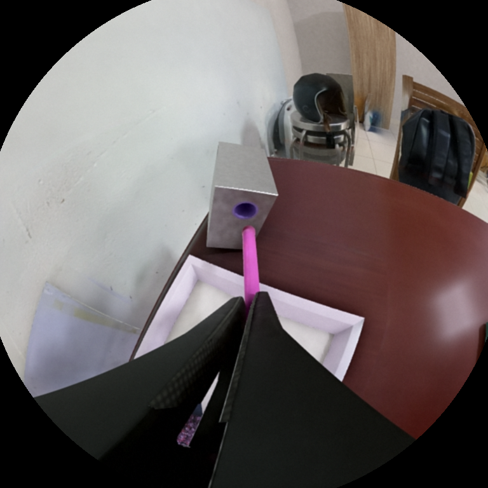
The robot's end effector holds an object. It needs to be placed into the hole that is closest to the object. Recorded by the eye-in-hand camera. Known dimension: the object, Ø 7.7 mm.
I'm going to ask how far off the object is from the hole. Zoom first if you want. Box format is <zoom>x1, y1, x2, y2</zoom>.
<zoom>170, 150, 270, 250</zoom>
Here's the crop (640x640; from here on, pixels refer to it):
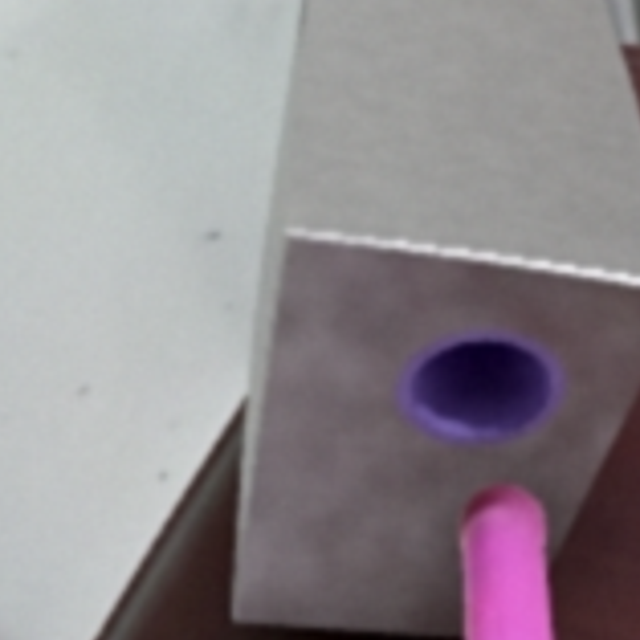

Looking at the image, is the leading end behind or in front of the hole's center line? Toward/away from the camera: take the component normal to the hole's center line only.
behind

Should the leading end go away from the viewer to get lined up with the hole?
no

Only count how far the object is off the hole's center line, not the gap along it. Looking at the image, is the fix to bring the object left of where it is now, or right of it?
The fix is to bring it left.

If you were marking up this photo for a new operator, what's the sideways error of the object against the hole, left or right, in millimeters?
Right, 0.8 mm

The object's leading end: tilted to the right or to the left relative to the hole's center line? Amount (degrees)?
right, 1 degree

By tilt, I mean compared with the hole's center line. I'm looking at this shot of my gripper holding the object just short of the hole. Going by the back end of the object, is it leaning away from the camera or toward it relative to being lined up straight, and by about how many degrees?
Toward the camera, 8°

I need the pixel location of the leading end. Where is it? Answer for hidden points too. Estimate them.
x=501, y=507

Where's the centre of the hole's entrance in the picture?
x=481, y=391

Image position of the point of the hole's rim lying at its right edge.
x=552, y=384

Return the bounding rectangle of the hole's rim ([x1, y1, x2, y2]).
[409, 340, 552, 437]

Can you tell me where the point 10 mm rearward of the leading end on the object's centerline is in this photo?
x=506, y=589

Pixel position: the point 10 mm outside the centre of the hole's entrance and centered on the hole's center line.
x=488, y=473

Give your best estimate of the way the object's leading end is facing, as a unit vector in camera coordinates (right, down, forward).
[-0.03, -0.77, 0.64]

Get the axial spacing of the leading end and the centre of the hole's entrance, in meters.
0.0101 m

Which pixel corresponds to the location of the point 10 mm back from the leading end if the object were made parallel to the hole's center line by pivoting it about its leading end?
x=509, y=598

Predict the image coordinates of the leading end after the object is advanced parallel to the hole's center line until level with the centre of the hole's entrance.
x=493, y=425

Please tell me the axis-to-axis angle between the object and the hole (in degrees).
8 degrees
